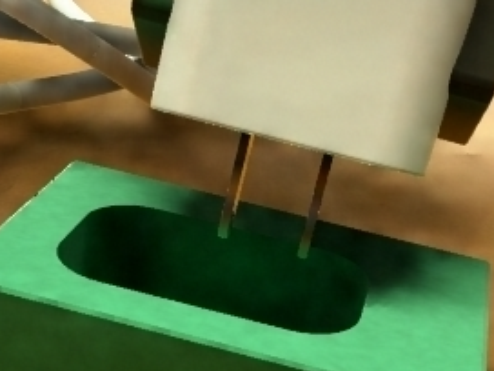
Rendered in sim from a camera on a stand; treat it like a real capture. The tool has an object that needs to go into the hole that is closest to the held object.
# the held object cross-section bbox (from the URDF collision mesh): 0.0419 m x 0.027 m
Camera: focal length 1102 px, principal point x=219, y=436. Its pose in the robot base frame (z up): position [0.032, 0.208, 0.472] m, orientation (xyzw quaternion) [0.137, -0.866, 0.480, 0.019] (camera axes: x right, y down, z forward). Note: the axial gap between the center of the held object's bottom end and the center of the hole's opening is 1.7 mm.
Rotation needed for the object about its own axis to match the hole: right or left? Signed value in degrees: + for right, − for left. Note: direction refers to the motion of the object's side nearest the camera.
-3

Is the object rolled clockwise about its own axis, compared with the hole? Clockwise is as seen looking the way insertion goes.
No

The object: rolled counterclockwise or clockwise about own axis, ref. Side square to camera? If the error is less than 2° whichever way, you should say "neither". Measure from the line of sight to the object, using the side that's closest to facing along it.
Clockwise

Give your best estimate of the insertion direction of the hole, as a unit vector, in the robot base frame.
[0.00, 0.00, -1.00]

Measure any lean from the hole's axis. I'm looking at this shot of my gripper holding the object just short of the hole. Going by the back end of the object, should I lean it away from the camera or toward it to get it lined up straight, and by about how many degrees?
Toward the camera, 16°

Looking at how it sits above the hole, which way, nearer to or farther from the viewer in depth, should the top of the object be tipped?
Toward the viewer

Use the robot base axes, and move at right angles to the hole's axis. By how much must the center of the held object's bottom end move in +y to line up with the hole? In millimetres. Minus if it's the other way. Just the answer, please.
6.6

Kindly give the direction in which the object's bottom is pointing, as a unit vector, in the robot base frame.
[0.02, 0.29, -0.96]

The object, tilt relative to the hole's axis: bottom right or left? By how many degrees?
Left, 3°

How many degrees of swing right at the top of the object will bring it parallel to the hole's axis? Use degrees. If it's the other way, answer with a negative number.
-3

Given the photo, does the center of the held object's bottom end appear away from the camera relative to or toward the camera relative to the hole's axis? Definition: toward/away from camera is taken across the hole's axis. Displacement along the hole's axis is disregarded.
Away

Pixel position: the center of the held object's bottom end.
x=262, y=247

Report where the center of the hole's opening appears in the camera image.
x=217, y=264

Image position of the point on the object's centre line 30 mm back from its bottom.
x=312, y=49

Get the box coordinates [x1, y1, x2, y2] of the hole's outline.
[56, 205, 368, 333]

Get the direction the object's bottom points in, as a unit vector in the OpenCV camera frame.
[-0.24, 0.93, 0.28]

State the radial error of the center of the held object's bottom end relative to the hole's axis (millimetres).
8.6 mm

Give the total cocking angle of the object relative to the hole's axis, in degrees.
17°
